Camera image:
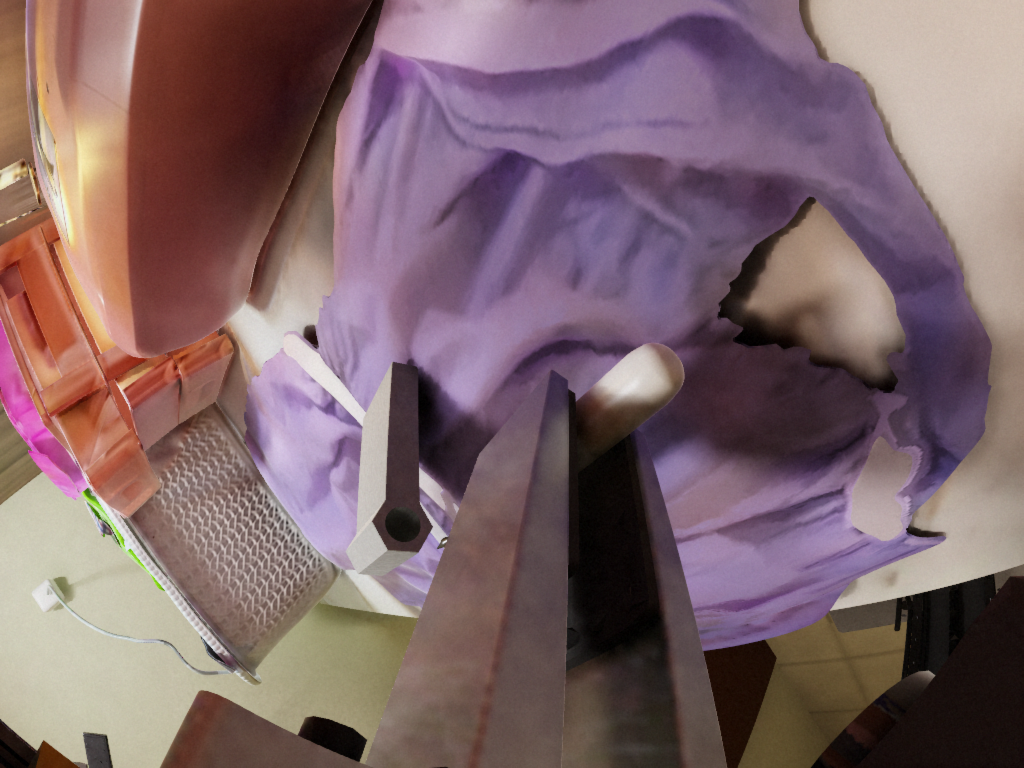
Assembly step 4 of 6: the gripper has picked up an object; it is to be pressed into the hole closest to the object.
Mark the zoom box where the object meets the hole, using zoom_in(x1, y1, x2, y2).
zoom_in(360, 470, 510, 620)
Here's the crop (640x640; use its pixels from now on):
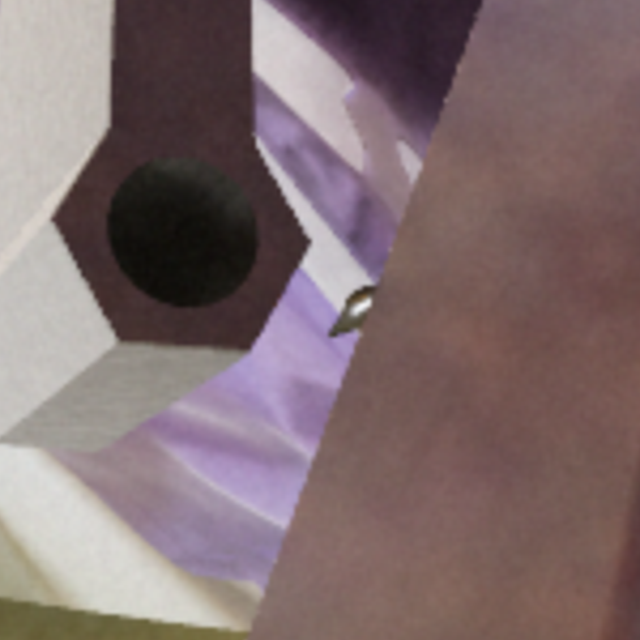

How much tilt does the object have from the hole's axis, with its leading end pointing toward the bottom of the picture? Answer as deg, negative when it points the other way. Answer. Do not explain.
7.4

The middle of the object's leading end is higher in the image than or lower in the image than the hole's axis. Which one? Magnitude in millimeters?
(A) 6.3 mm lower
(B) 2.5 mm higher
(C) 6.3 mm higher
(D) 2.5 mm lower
A

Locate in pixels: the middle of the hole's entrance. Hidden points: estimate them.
(183, 231)

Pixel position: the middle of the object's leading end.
(329, 336)

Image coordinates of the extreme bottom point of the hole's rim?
(177, 307)
